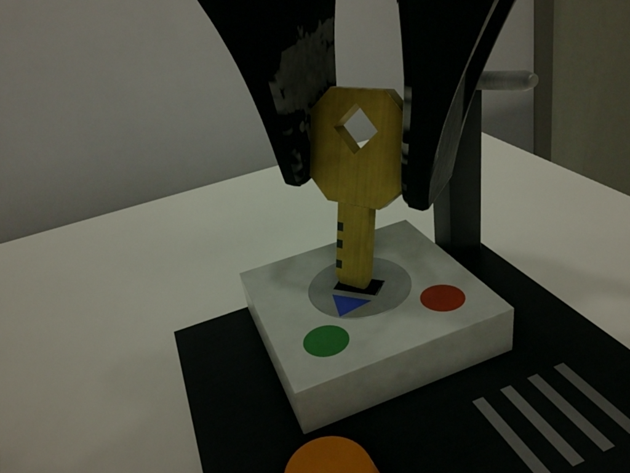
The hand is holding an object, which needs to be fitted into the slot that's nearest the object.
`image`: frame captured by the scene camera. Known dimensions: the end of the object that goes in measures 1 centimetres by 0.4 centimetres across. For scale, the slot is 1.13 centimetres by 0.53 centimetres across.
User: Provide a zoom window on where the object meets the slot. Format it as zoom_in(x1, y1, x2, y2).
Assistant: zoom_in(270, 150, 460, 340)
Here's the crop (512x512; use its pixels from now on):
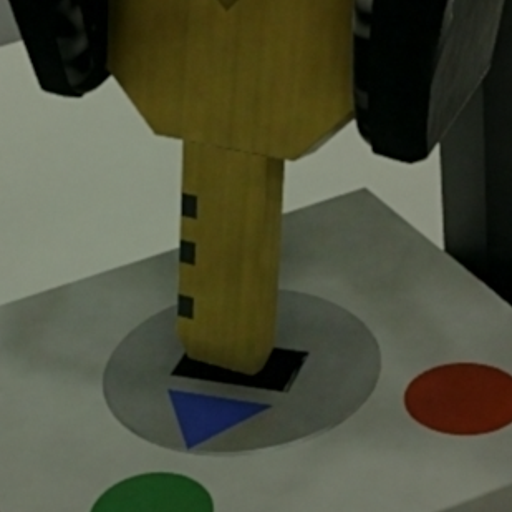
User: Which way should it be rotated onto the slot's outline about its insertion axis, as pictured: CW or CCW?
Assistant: CCW
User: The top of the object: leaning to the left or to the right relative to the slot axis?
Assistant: Right
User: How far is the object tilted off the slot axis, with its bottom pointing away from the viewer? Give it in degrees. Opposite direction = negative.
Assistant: -11
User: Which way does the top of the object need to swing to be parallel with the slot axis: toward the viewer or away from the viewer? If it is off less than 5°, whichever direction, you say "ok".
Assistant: Toward
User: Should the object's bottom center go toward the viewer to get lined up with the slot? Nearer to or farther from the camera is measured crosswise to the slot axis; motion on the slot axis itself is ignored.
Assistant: No
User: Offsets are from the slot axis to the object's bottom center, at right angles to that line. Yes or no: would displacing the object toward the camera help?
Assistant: No
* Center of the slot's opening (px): [239, 363]
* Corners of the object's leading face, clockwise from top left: [180, 358], [195, 349], [268, 370], [254, 379]
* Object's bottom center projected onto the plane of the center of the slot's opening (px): [226, 378]
